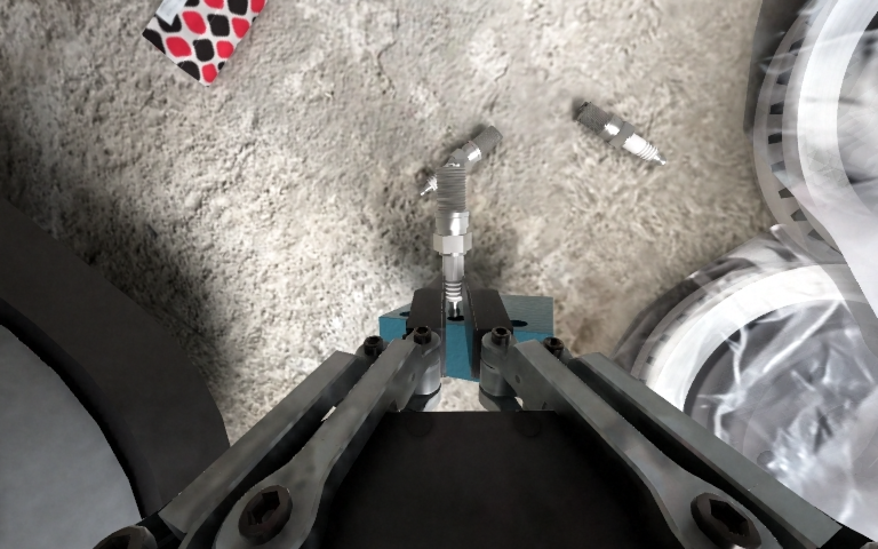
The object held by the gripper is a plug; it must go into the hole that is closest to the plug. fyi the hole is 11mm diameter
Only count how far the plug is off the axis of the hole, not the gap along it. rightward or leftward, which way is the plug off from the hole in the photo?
leftward
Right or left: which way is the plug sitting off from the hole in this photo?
left
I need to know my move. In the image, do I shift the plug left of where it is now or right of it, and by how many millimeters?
Right of it, 1.6 mm
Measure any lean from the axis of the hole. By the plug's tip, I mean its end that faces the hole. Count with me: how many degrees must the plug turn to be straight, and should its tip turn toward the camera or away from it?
13 degrees, toward the camera.
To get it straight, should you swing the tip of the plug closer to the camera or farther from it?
closer
